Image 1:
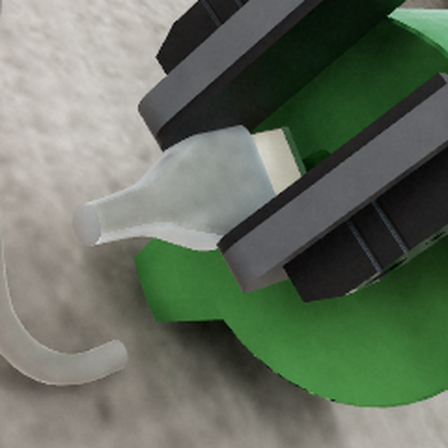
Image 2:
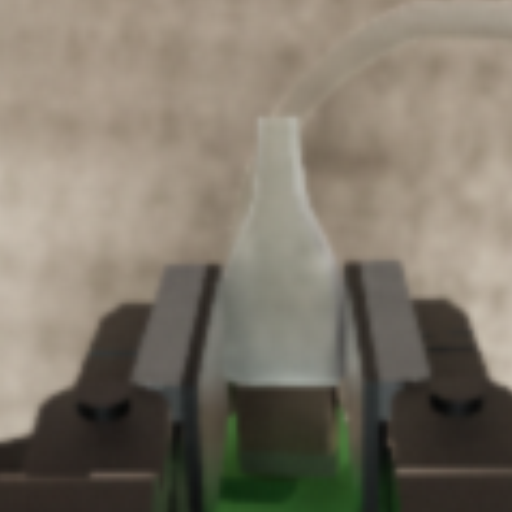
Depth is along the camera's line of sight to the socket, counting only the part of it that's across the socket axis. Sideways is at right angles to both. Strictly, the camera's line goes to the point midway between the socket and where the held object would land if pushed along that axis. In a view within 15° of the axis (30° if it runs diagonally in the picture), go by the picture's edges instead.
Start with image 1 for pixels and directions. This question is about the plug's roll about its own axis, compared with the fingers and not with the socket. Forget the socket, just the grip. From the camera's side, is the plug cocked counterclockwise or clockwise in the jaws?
clockwise
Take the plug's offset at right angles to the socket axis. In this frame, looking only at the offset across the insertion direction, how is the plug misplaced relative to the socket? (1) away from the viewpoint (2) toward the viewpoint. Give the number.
1
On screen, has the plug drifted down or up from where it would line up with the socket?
Up
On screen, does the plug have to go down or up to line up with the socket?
Down
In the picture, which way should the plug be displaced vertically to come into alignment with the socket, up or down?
Down
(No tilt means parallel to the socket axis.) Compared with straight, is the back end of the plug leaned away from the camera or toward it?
Away from the camera
